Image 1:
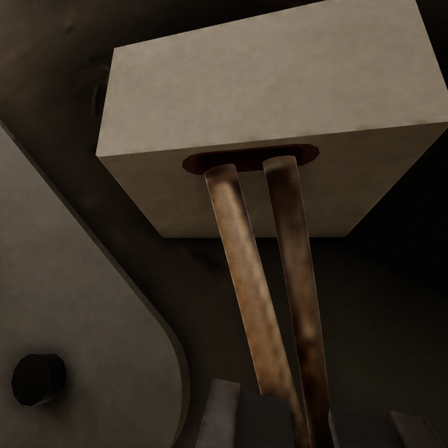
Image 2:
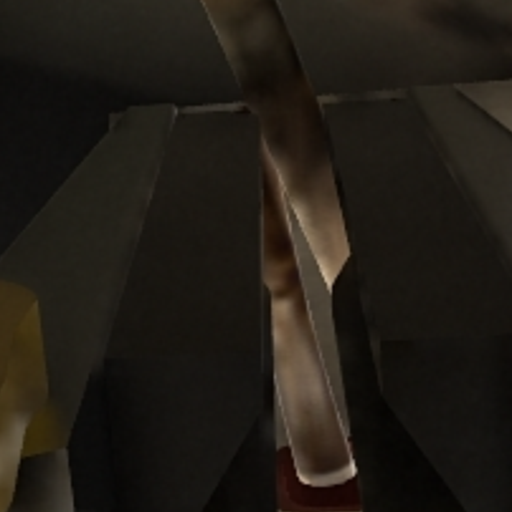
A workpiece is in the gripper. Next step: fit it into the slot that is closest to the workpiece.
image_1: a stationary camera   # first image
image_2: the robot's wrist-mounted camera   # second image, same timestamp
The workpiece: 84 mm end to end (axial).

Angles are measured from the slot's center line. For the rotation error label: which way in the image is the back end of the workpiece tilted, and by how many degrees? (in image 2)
Left, 8°

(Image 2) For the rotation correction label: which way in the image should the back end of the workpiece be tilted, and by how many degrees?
Right, 8°

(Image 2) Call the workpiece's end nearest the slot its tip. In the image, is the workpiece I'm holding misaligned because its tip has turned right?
Yes
